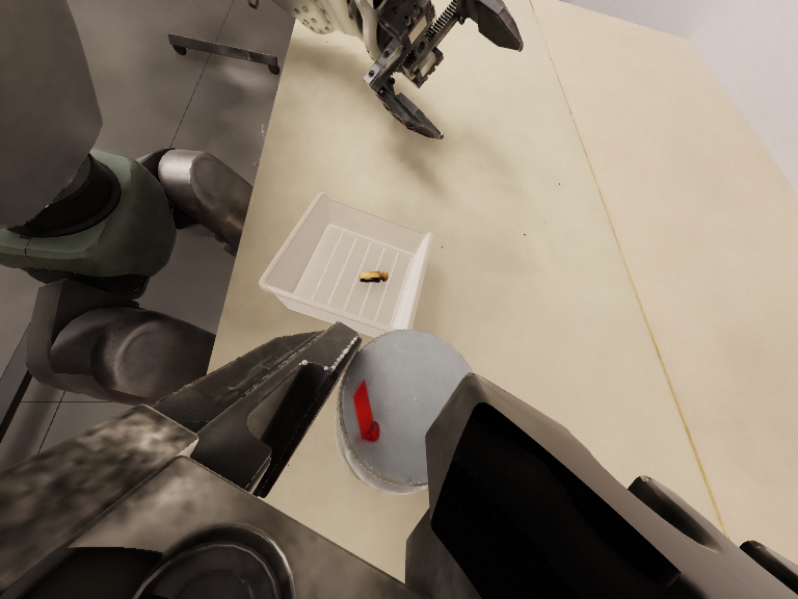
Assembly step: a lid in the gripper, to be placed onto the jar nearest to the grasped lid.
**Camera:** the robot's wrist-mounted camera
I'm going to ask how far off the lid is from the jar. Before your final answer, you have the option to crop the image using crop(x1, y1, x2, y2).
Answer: crop(220, 289, 530, 599)
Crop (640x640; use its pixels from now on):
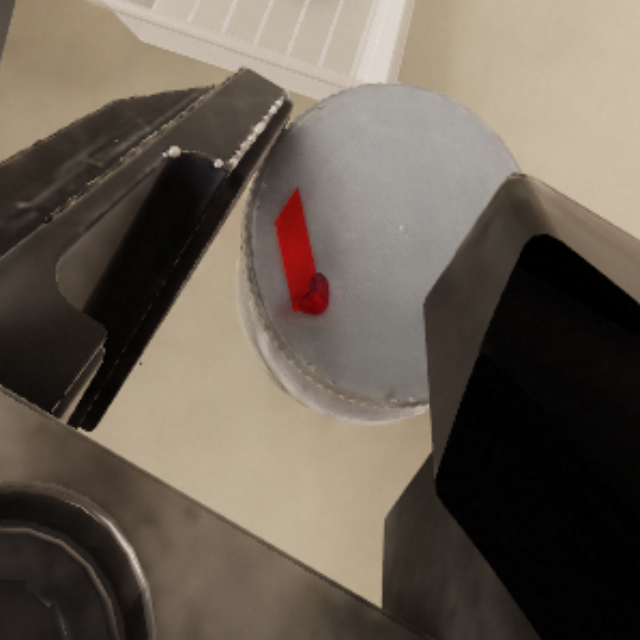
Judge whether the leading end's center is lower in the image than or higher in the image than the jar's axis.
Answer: Higher
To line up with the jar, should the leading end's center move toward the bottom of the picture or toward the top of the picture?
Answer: Down
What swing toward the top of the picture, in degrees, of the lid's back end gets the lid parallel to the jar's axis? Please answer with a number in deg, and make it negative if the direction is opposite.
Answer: -1
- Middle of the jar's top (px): x=382, y=279
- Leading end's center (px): x=387, y=231
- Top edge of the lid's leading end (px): x=385, y=92
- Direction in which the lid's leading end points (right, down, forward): [-0.24, 0.38, 0.89]
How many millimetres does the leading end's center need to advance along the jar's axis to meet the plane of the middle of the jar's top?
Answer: Unclear when looking along the axis: about 0 to 7 mm. A side view would settle it.
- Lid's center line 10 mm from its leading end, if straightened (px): x=401, y=228
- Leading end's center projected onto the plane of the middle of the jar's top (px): x=382, y=232
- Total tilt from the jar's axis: 3°
